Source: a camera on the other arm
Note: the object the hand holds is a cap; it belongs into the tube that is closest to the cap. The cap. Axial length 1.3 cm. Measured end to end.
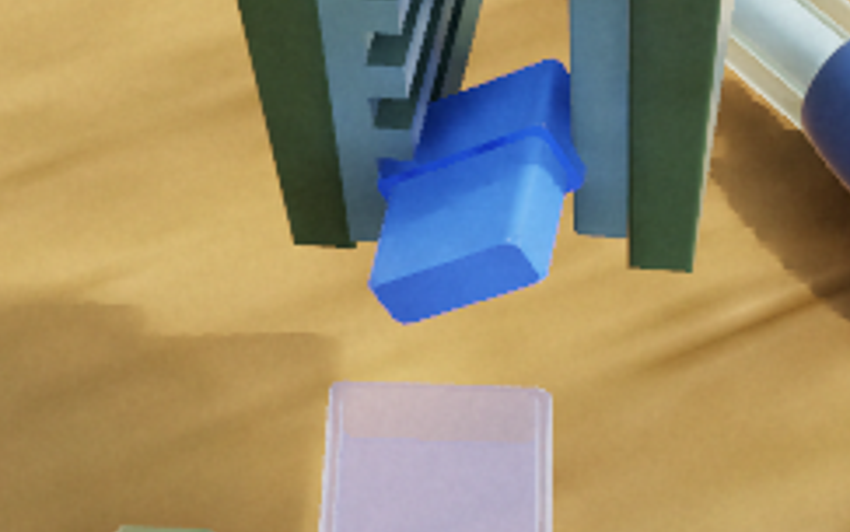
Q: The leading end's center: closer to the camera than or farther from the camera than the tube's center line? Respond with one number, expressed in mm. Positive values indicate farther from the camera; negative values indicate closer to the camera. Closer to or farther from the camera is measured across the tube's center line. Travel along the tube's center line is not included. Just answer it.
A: -0.1
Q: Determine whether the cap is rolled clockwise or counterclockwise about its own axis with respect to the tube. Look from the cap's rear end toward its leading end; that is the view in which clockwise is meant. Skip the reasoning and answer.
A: Clockwise
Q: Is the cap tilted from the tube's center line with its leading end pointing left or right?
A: Left
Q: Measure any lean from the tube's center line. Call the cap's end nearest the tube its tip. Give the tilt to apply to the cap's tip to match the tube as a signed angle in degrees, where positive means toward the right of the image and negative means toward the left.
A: +8°
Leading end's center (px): x=455, y=284
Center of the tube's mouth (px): x=440, y=416
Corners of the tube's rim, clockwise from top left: x=341, y=386, x=540, y=393, x=535, y=445, x=342, y=437
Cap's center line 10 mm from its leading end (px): x=486, y=150
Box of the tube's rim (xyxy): [341, 386, 540, 445]
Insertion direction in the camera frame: [-0.01, 0.84, -0.54]
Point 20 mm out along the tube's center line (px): x=449, y=130
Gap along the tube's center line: 8.7 mm
